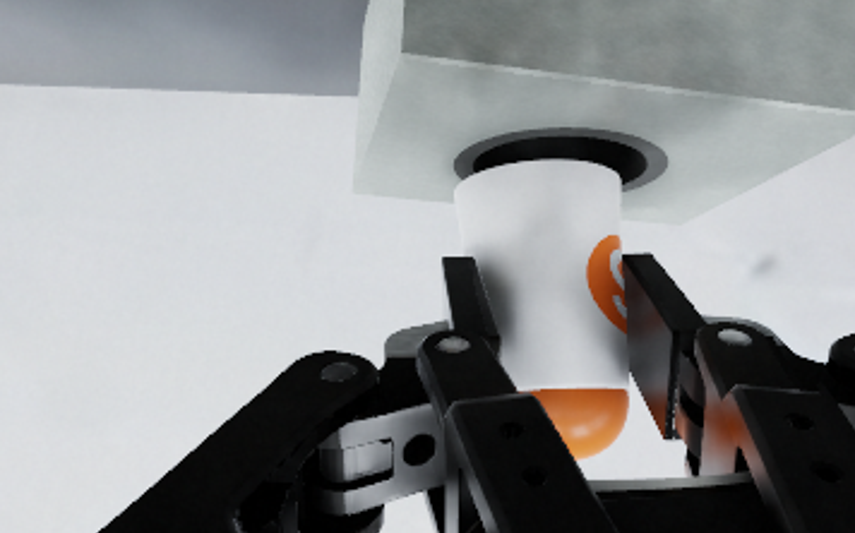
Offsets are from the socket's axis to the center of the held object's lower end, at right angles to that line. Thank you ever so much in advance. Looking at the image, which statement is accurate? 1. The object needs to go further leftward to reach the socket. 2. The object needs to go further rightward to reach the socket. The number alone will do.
2
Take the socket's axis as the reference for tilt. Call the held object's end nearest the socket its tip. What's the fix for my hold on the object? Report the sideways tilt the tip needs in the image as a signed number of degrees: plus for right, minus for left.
4°
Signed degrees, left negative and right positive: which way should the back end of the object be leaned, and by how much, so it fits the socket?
-4°
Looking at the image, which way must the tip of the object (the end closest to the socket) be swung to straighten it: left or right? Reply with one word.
right
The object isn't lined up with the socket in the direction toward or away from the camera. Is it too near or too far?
Too far
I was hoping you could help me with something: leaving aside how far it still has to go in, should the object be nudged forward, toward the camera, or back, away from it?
forward
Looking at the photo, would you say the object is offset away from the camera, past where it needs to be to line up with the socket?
Yes
